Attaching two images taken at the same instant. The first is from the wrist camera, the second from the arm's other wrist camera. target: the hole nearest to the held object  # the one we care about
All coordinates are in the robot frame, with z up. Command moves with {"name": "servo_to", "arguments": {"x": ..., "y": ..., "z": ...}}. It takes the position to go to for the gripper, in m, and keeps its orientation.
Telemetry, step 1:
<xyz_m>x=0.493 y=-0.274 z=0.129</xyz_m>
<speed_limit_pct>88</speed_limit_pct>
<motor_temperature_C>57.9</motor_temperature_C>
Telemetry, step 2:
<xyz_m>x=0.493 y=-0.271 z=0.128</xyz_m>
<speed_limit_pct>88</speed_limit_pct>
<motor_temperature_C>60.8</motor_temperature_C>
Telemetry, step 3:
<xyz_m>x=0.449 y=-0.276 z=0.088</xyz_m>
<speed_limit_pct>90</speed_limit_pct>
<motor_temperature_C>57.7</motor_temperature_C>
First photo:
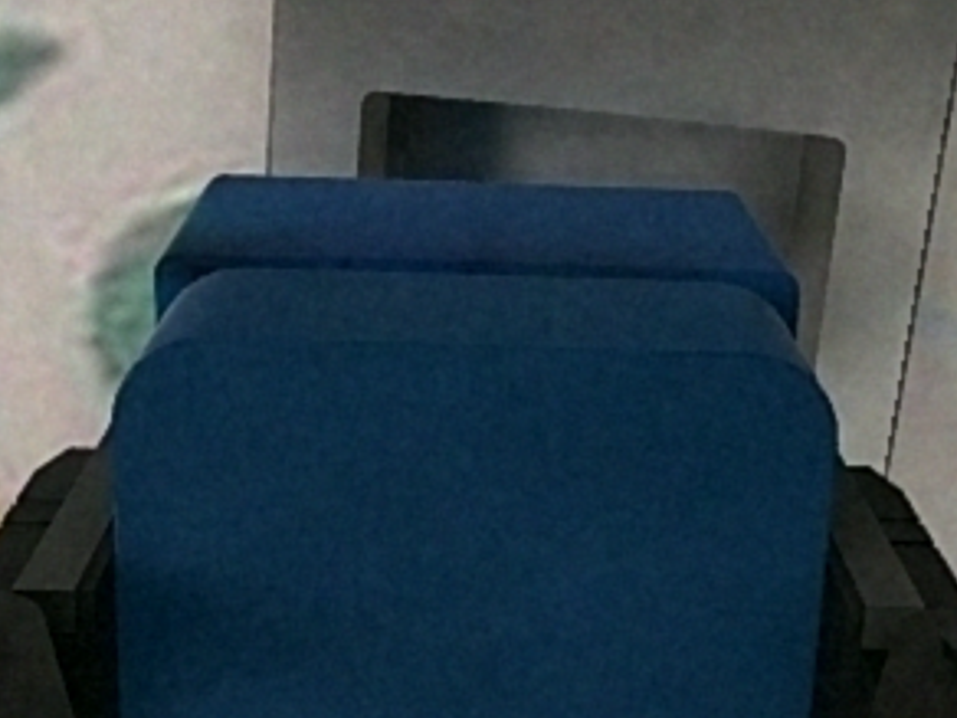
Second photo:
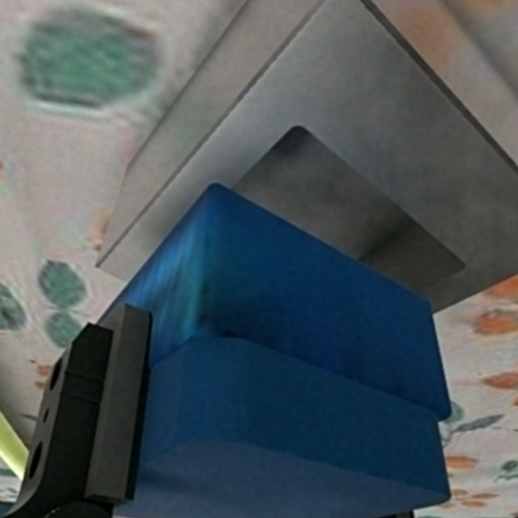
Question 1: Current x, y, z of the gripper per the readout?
x=0.449 y=-0.276 z=0.088
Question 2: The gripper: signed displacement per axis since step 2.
x=-0.044 y=-0.005 z=-0.040
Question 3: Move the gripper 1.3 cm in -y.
{"name": "servo_to", "arguments": {"x": 0.449, "y": -0.289, "z": 0.088}}
